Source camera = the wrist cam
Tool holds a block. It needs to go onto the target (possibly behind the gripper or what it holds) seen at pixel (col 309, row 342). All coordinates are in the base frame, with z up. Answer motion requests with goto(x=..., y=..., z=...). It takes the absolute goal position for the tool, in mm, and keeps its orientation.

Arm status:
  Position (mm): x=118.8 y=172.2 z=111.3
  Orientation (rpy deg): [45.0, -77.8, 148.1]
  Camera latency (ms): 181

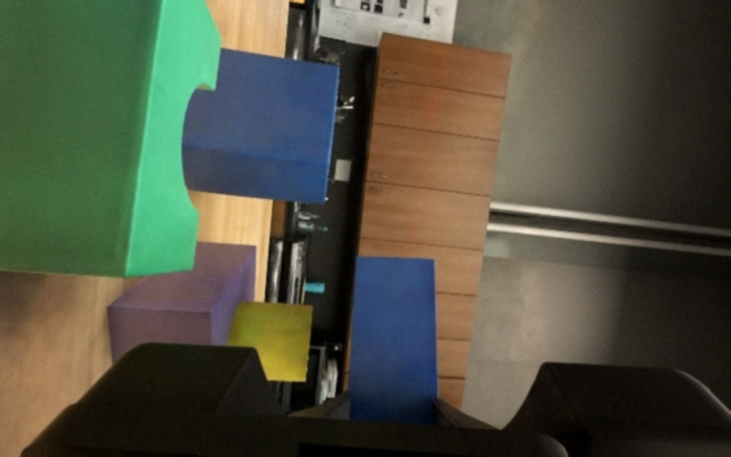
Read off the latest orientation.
[45.0, -77.8, 148.1]
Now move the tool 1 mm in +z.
goto(x=118.8, y=172.2, z=112.3)
